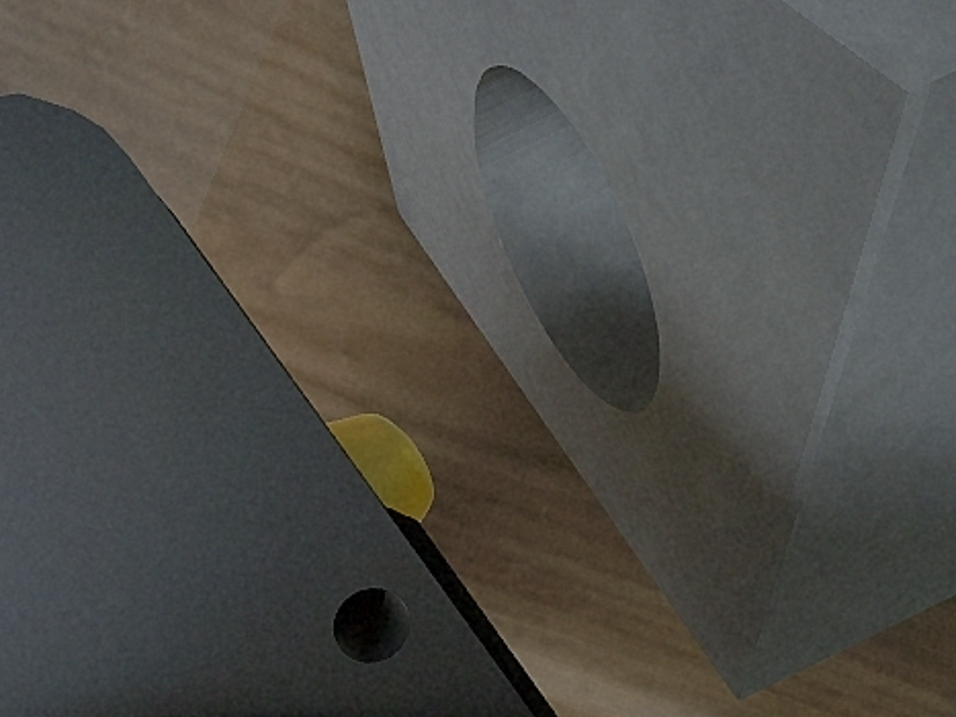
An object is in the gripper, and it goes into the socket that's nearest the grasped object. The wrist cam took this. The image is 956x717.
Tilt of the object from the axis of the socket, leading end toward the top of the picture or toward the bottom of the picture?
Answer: up
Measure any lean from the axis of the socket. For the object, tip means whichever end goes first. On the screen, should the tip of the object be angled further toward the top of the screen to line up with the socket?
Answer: No
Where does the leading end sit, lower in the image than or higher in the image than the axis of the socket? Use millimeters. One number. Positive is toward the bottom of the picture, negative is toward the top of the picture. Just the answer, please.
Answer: 18
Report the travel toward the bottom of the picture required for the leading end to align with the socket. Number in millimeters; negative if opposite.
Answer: -18
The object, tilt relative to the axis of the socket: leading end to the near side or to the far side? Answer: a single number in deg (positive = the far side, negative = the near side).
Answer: -4
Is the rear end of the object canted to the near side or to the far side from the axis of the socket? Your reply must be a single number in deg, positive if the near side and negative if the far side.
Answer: -4
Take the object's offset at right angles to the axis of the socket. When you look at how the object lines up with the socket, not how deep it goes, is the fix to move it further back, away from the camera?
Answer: Yes
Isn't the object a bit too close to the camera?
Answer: Yes
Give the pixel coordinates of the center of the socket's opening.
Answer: [558, 248]
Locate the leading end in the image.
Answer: [416, 446]
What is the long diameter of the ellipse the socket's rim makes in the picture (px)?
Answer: 374 px
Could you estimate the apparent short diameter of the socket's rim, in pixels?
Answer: 122 px
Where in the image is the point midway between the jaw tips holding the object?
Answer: [165, 612]
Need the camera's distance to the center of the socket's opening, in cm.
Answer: 16.5 cm
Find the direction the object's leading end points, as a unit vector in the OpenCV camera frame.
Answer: [0.81, -0.58, -0.06]
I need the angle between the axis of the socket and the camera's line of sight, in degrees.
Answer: 72°
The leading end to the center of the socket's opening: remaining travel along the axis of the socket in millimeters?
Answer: 36 mm
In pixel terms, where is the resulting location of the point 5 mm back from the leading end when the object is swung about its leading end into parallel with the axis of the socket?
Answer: [385, 461]
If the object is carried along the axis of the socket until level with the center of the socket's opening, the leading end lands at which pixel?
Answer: [633, 341]
